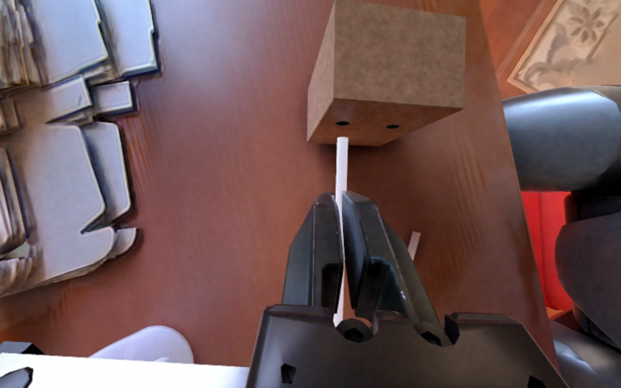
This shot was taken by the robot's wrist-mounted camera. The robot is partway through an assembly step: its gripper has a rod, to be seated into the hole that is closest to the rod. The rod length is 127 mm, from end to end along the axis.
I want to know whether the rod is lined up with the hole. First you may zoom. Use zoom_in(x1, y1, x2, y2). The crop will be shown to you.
zoom_in(300, 100, 400, 200)
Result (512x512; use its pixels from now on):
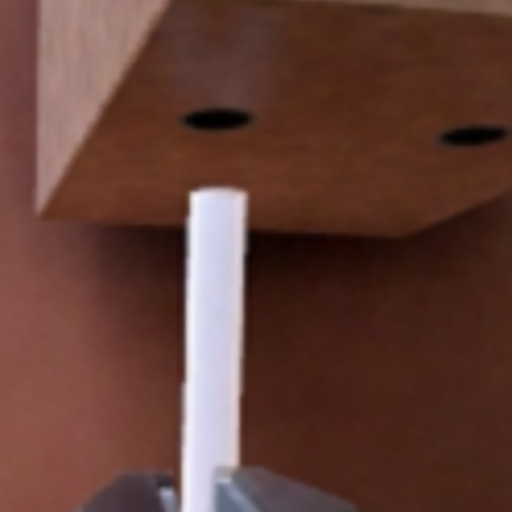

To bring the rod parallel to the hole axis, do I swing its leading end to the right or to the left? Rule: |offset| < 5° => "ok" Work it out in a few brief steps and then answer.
Leading end at (218,193)
20 mm back along its center line: (212,409)
If it were straight, that would be at (214,408)
The difference has a component of 1.3 px to the left
At about 10.66 px/mm, that's 1.3 / 10.66 = 0.1 mm
Its back end leans asin(0.1 / 20) = 0° that way
So: ok

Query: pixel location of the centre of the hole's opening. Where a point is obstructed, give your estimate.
(217,120)

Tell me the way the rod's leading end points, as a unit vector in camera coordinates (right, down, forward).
[0.01, -1.00, -0.09]

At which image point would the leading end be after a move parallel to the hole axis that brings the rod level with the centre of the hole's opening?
(219,120)

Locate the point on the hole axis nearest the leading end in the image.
(215,193)
